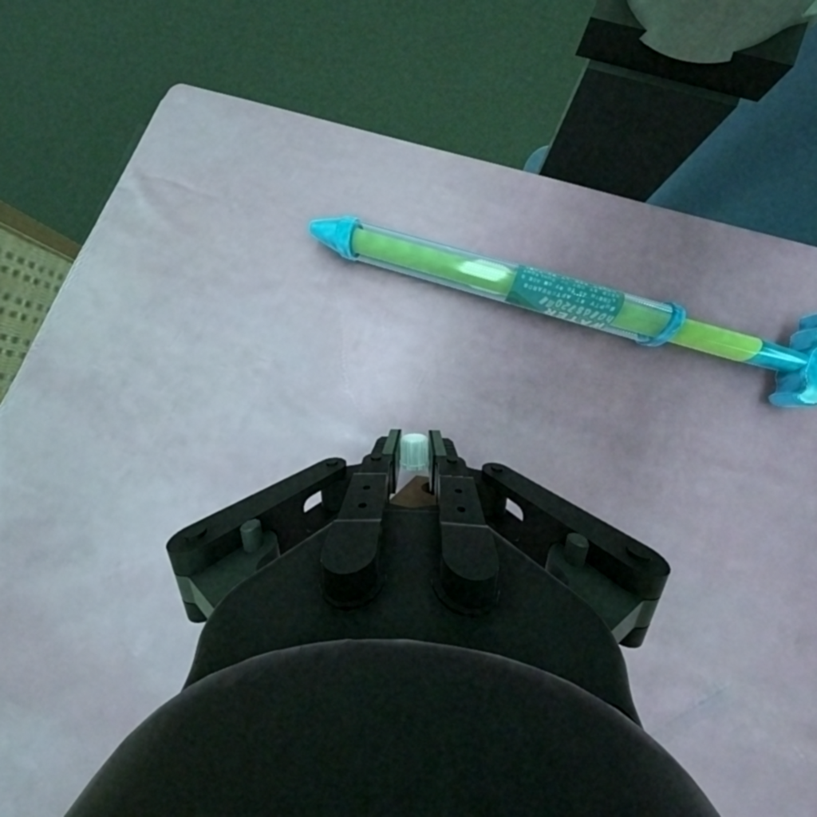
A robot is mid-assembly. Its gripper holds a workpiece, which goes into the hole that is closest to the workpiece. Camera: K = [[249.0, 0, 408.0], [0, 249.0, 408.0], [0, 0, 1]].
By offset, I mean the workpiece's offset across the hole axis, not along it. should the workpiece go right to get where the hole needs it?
yes

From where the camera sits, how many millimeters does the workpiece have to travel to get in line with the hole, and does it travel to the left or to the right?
12.2 mm, to the right

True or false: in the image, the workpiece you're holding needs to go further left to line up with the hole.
False

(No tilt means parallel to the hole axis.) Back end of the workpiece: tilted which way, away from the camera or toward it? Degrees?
Toward the camera, 4°

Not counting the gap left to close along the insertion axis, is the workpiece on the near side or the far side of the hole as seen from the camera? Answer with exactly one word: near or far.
near
